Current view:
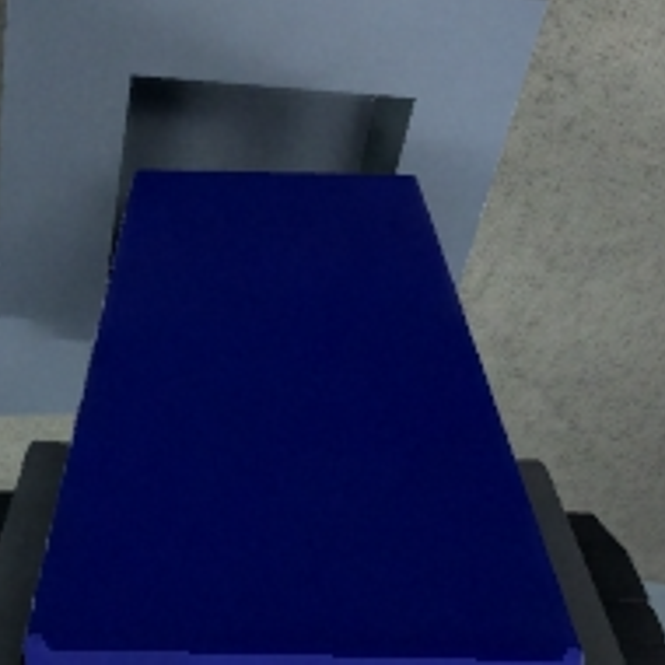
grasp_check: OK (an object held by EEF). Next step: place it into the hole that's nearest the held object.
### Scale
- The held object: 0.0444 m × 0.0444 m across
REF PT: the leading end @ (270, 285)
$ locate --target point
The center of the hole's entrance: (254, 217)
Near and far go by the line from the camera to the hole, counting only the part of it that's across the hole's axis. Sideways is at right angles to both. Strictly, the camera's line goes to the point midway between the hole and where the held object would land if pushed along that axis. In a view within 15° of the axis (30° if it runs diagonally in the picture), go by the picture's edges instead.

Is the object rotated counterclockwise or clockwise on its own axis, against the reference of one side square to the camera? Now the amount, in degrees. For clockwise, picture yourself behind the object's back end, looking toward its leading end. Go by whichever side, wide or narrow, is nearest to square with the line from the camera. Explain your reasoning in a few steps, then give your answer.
Across its leading end, its midline runs from (138, 282) to (403, 288)
Square to the camera, that would run from (138, 289) to (404, 280)
So it's rolled about 4° clockwise
=> 4° clockwise
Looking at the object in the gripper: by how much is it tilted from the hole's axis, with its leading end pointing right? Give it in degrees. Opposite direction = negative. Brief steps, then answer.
Leading end at (270, 285)
50 mm back along its center line: (280, 540)
If it were straight, that would be at (373, 522)
The difference has a component of 91.9 px left
At about 8.55 px/mm, that's 91.9 / 8.55 = 10.7 mm
Its back end leans asin(10.7 / 50) = 12° that way, so its leading end points right
=> 12
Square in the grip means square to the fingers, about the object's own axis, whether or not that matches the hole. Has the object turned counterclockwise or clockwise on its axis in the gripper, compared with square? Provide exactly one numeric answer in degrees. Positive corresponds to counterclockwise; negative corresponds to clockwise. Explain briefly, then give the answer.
Across its leading end, its midline runs from (138, 282) to (403, 288)
Square in the fingers, that would run from (137, 280) to (403, 289)
So it's rolled about 1° counterclockwise
=> 1
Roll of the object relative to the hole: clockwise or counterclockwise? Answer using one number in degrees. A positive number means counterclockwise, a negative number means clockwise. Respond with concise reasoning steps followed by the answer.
Across its leading end, its midline runs from (138, 282) to (403, 288)
Matched to the hole, that would run from (138, 266) to (399, 304)
So it's rolled about 9° counterclockwise
=> 9
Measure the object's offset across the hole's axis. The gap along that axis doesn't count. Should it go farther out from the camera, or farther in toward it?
Farther in toward the camera, 5.9 mm.
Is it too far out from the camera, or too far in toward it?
Too far out from the camera, 5.9 mm.
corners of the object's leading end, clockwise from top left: (132, 166), (418, 171), (390, 388), (142, 383)
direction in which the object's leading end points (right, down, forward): [0.02, -0.47, 0.88]
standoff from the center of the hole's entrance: 12.2 mm
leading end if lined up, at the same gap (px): (271, 253)
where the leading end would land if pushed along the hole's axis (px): (254, 247)
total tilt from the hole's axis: 13°
